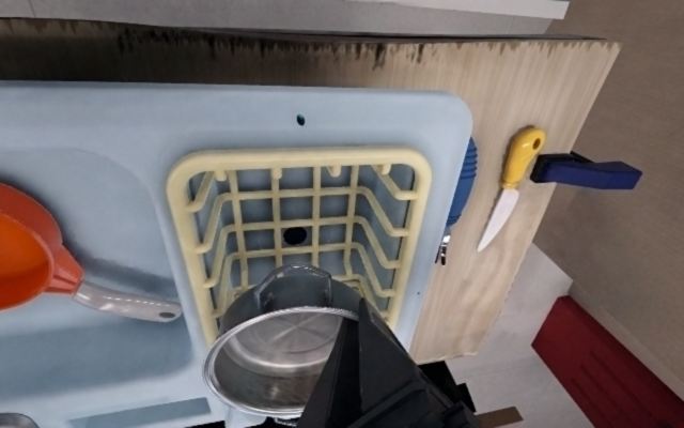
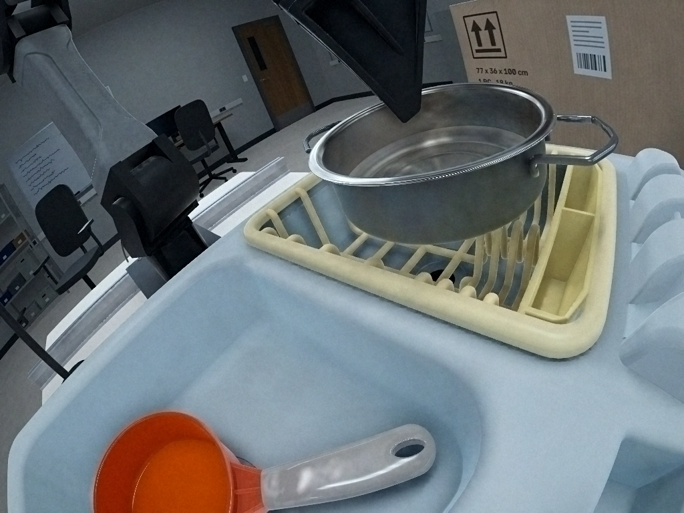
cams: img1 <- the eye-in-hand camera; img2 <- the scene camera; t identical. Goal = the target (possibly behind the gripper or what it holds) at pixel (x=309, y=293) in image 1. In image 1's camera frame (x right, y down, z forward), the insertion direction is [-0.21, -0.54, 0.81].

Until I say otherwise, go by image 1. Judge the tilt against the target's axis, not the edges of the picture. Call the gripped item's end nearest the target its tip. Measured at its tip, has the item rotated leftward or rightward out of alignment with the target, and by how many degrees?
Rightward, 4°
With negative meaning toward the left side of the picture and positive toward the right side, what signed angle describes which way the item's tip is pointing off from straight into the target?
+4°
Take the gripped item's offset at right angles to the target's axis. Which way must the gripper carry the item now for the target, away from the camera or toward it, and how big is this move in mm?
Toward the camera, 15.9 mm.
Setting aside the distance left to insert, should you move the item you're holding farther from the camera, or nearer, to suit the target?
Nearer
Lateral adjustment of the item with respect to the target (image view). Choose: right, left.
Right
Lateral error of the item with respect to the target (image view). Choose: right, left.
Left
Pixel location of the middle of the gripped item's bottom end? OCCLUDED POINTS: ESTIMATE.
(298, 324)
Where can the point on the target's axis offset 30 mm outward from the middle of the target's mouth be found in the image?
(317, 334)
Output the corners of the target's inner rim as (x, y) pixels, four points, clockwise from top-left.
(176, 170), (427, 162), (382, 361), (226, 387)
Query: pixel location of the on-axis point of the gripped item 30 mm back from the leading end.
(300, 369)
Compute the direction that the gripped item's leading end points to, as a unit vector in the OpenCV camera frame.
[-0.15, -0.55, 0.82]
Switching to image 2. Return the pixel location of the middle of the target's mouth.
(422, 184)
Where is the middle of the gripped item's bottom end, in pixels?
(442, 180)
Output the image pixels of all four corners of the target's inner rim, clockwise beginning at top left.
(244, 226), (365, 140), (604, 155), (581, 334)
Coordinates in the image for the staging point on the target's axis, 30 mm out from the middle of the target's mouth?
(409, 128)
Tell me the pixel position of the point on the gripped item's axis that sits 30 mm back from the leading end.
(426, 117)
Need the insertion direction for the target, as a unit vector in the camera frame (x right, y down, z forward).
[0.32, 0.76, 0.57]
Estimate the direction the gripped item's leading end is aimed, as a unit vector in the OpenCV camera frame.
[0.36, 0.71, 0.60]
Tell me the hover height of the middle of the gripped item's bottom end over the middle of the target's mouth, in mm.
8.2 mm
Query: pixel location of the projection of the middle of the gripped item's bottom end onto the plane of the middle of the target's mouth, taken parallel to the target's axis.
(445, 196)
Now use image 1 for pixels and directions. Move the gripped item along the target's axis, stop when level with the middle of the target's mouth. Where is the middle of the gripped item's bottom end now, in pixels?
(296, 313)
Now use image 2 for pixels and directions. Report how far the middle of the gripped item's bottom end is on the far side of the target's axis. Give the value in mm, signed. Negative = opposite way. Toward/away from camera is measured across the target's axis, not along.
-16.1
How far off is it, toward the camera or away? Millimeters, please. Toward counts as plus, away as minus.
+16.1 mm
